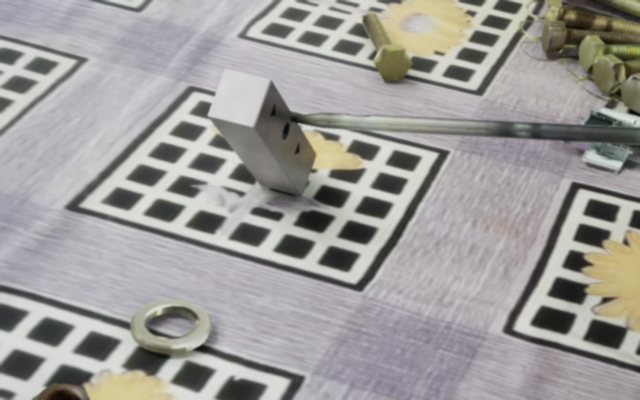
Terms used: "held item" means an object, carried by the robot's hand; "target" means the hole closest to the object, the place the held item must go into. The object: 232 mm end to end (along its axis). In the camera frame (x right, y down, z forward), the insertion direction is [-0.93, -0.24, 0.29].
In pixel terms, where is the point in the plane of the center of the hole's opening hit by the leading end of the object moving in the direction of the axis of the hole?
(290,118)

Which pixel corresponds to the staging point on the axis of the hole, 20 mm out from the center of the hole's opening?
(332,142)

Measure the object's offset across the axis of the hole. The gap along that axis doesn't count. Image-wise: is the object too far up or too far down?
Too far up

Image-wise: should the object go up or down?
Down

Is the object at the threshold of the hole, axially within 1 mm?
Yes

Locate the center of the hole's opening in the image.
(286,131)

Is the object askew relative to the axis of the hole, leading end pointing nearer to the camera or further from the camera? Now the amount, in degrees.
Further, 12°

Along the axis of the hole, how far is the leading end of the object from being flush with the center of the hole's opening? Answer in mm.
0.7 mm

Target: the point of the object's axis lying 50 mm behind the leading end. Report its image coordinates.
(402,125)

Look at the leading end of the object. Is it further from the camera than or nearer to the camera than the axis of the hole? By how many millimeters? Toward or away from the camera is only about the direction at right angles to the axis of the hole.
Further, 1.2 mm
